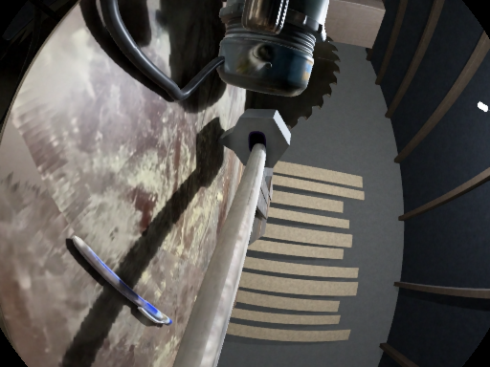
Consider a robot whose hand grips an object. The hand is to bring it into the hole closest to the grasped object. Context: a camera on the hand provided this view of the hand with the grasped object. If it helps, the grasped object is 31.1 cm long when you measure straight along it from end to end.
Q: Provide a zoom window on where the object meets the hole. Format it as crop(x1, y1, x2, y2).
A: crop(200, 110, 300, 210)
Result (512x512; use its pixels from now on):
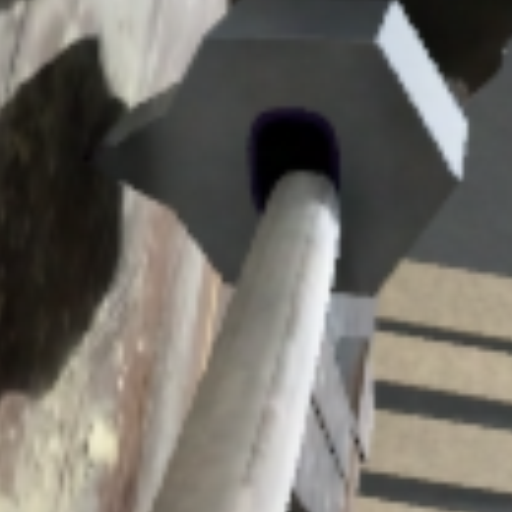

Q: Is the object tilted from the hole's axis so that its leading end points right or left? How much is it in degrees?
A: 3 degrees left

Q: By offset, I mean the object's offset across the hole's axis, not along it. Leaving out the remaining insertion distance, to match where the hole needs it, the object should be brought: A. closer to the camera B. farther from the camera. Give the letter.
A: A

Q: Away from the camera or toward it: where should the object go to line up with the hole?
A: Toward it

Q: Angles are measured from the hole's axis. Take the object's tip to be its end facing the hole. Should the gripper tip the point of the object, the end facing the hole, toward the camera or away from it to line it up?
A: Toward the camera

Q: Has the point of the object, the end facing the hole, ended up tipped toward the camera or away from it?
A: Away from it

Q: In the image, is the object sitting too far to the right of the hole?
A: Yes

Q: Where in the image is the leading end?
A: (306, 216)

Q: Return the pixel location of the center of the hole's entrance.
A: (293, 171)

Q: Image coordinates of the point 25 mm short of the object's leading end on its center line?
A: (292, 264)

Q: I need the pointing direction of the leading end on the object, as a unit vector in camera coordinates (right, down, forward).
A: [0.19, -0.57, 0.80]

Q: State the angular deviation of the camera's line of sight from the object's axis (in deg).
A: 27

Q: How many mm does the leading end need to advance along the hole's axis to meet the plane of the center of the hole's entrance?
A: Can't tell exactly at this size: probably 0 to 19 mm. A closer look would settle it.

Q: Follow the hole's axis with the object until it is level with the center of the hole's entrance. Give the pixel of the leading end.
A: (307, 212)
